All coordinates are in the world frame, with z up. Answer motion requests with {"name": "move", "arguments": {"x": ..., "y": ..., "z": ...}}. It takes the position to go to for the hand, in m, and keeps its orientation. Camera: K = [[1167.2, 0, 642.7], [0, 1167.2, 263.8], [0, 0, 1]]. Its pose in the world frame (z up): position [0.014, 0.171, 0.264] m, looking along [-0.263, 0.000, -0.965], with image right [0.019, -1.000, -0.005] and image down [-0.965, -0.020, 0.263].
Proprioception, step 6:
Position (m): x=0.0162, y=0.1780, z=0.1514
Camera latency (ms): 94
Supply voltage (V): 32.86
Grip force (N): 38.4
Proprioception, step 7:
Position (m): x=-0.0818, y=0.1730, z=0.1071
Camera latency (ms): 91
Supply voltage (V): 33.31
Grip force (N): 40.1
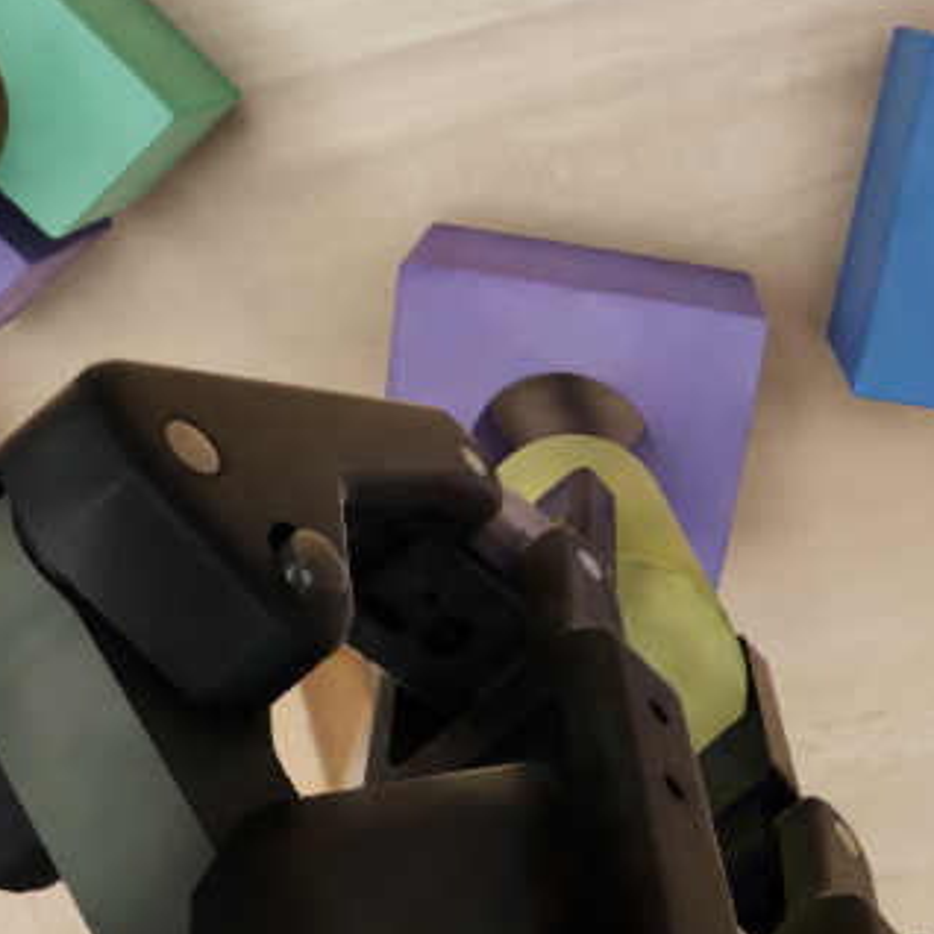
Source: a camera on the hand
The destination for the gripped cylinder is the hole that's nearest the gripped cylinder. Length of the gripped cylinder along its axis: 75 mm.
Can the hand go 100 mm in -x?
{"name": "move", "arguments": {"x": -0.1818, "y": 0.1730, "z": 0.1071}}
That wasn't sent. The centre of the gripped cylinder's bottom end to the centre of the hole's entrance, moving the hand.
{"name": "move", "arguments": {"x": -0.0760, "y": 0.1762, "z": 0.0873}}
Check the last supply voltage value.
33.31 V
